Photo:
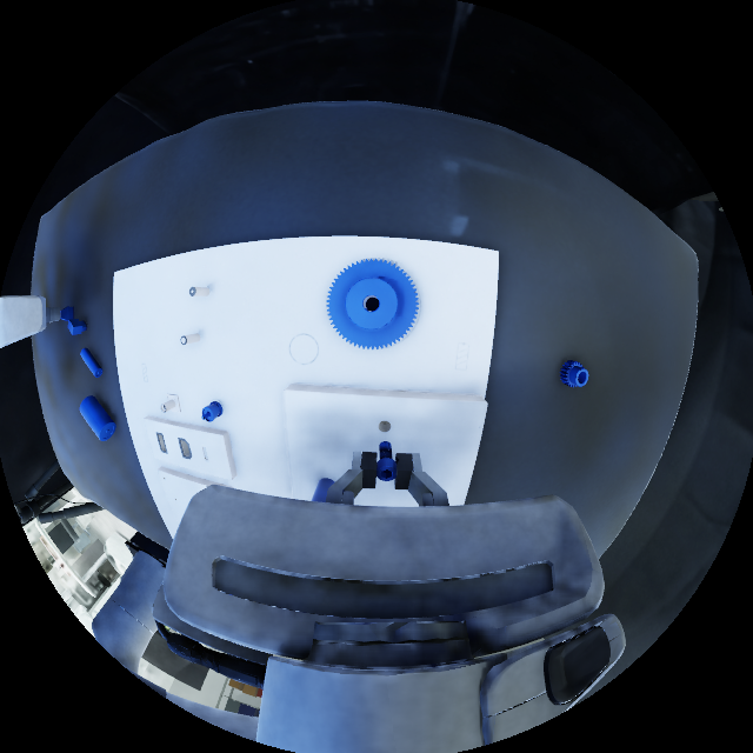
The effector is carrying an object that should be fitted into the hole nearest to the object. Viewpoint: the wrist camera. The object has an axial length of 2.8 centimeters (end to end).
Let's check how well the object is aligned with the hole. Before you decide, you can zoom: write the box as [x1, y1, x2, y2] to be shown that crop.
[320, 390, 440, 510]
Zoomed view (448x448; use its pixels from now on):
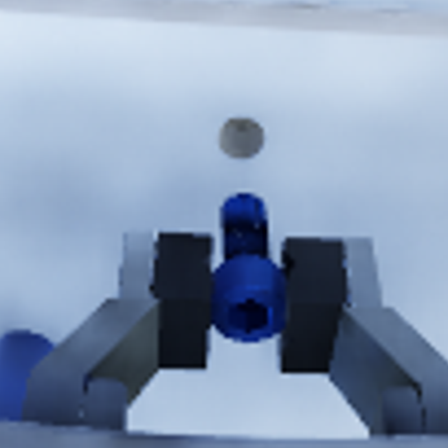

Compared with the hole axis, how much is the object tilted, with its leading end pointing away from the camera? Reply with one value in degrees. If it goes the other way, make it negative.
-10

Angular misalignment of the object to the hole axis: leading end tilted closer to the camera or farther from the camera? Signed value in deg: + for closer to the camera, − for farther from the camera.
10

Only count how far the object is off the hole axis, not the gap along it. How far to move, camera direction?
7.2 mm toward the camera.

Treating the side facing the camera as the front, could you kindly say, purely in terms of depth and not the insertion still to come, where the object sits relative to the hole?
Behind it

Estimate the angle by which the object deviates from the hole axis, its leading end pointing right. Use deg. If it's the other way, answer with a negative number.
-1
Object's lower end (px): (243, 208)
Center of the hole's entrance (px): (241, 138)
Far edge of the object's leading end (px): (243, 226)
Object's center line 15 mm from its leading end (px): (244, 262)
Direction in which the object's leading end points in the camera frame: [0.01, -0.40, 0.92]
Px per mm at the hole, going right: 5.2
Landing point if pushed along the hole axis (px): (243, 171)
